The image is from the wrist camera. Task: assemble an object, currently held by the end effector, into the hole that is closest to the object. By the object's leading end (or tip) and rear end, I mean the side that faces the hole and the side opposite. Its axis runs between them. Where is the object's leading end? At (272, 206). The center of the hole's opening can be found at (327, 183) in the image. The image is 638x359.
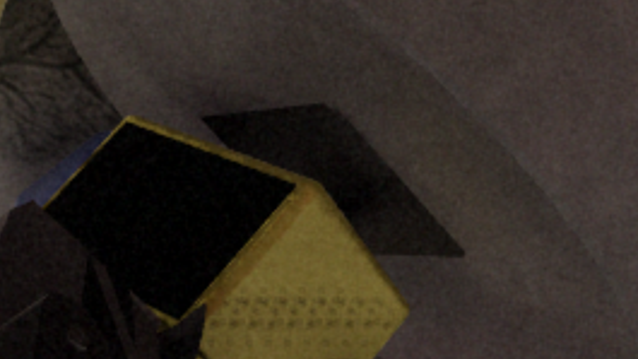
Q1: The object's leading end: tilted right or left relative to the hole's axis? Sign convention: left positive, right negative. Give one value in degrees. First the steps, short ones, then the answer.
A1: Leading end at (272, 206)
10 mm back along its center line: (211, 275)
If it were straight, that would be at (211, 273)
The difference has a component of 1.3 px right
At about 9.46 px/mm, that's 1.3 / 9.46 = 0.1 mm
Its rear end leans asin(0.1 / 10) = 1° that way, so its leading end points left
So: 1

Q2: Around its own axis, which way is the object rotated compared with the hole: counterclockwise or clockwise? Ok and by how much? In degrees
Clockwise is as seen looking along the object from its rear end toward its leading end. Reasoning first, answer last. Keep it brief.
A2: Across its leading end, its midline runs from (221, 140) to (319, 268)
Matched to the hole, that would run from (205, 137) to (336, 273)
So it's rolled about 19° clockwise
So: 19° clockwise

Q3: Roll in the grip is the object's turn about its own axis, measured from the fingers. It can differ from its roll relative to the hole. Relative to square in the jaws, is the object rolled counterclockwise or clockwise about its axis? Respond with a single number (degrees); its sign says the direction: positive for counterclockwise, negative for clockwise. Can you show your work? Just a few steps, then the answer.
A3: Across its leading end, its midline runs from (221, 140) to (319, 268)
Square in the fingers, that would run from (212, 138) to (328, 271)
So it's rolled about 10° clockwise
So: -10

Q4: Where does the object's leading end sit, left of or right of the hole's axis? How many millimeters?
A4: 2.8 mm left

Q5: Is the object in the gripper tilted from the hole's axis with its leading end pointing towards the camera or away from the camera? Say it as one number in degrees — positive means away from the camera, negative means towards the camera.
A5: -1

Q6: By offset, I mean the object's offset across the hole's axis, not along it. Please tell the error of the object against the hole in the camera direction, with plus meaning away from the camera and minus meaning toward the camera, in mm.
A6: -2.6 mm

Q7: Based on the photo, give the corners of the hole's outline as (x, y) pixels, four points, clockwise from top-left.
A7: (199, 117), (331, 101), (470, 257), (323, 252)

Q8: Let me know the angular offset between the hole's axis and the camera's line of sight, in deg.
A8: 71

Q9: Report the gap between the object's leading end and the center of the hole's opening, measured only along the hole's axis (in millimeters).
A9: 7.0

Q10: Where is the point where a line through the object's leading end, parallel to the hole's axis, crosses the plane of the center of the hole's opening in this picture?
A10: (313, 160)

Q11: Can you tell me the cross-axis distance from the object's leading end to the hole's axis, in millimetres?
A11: 3.8
